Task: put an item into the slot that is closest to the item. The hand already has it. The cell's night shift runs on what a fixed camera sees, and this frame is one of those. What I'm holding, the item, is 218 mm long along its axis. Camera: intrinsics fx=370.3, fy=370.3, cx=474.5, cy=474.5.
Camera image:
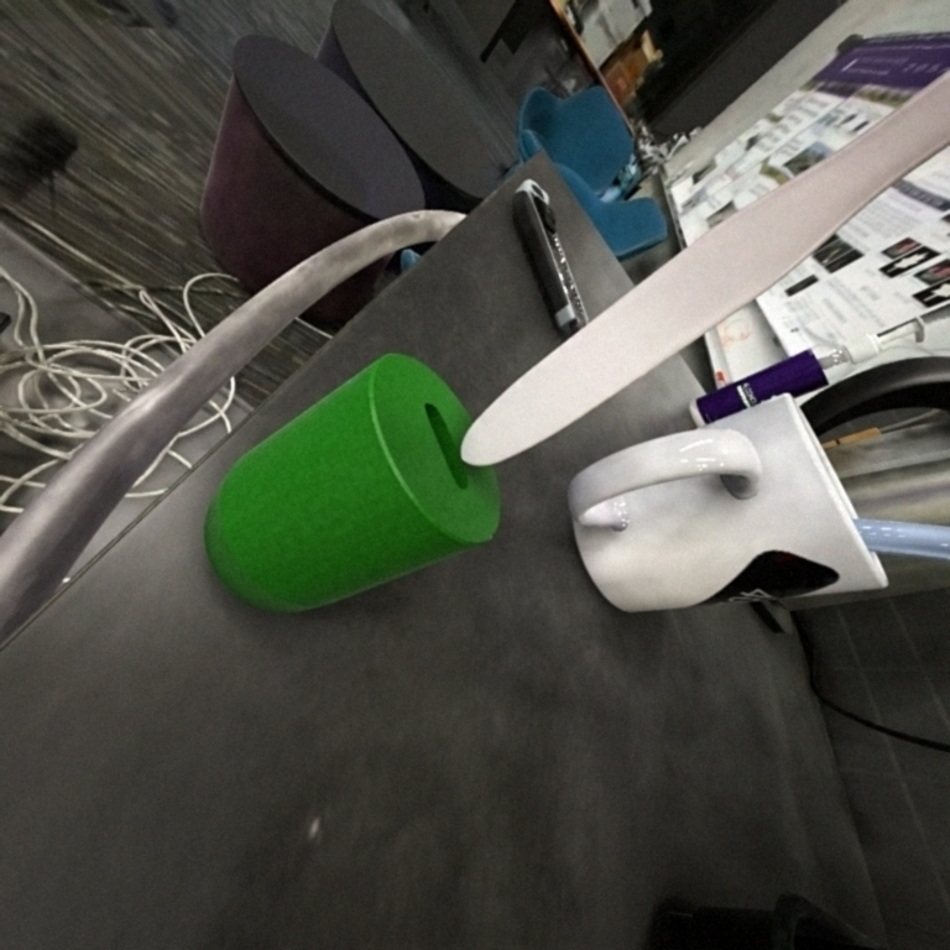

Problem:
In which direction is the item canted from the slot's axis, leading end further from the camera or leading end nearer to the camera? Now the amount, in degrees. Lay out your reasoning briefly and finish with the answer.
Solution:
If it were straight, the item would be seen about 67° from end-on
It's seen about 75° from end-on
Its tail end leans 75 - 67 = 8° further from the camera, so its leading end points nearer to the camera
So: 8° nearer

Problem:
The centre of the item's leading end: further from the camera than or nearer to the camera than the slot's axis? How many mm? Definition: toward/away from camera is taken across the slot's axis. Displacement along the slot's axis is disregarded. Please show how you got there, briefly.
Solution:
Leading end at [463, 459], slot at [448, 445]
Gap along the axis ≈ 1.0 mm
Pushed straight in, it lands at [460, 460]
Its miss has a component of 3.6 px further from the camera
Scale that way ≈ 1.86 px/mm
Offset = 3.6 / 1.86 = 1.9 mm
So: 1.9 mm further
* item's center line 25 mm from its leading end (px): [559, 389]
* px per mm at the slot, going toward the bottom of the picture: 4.6
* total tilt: 12°
